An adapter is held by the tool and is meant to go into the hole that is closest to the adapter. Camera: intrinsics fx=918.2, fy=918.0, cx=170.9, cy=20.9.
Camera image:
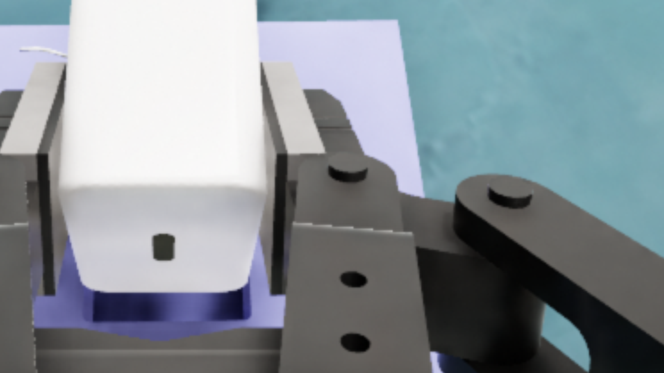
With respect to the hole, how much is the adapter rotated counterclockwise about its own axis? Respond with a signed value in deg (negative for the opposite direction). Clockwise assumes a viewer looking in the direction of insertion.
-1

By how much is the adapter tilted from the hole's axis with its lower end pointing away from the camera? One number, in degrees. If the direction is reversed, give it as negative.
-4

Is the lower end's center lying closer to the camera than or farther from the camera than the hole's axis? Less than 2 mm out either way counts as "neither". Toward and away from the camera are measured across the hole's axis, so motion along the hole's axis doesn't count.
farther

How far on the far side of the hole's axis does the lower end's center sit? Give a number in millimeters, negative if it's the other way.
+2.7

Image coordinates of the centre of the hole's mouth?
(165, 185)

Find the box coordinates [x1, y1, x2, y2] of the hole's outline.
[82, 66, 251, 322]

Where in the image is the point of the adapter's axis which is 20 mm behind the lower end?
(164, 118)

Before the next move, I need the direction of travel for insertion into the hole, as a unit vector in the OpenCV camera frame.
[0.01, 0.49, 0.87]

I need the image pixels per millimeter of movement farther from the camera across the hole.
4.8

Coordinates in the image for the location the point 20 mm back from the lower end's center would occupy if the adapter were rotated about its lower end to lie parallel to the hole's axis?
(163, 124)

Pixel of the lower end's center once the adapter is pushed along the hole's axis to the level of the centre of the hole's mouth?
(165, 172)
